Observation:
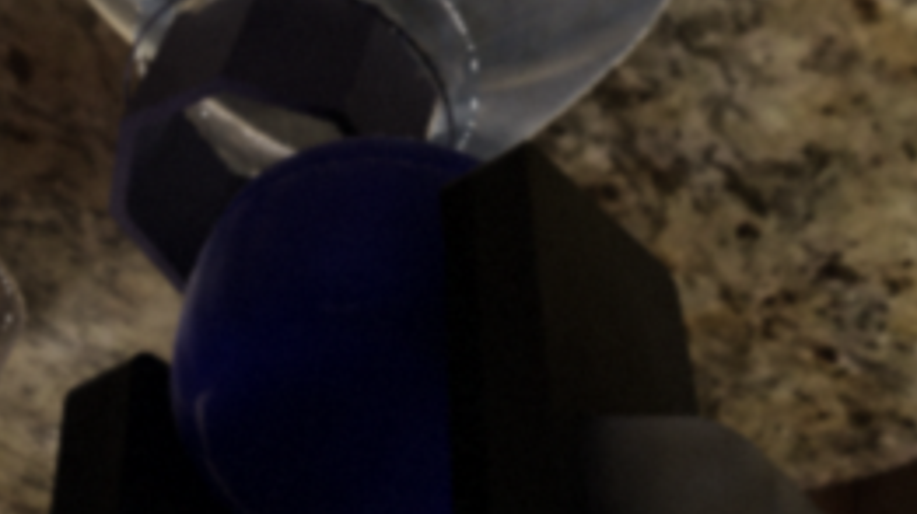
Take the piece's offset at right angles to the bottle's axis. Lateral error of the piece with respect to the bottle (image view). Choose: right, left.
Right
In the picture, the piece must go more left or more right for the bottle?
More left
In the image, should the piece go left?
Yes
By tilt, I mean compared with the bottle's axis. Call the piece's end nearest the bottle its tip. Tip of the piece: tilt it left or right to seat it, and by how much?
Right by 2°
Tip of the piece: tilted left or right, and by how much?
Left by 2°
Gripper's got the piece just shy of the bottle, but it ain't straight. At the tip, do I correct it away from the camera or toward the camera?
Toward
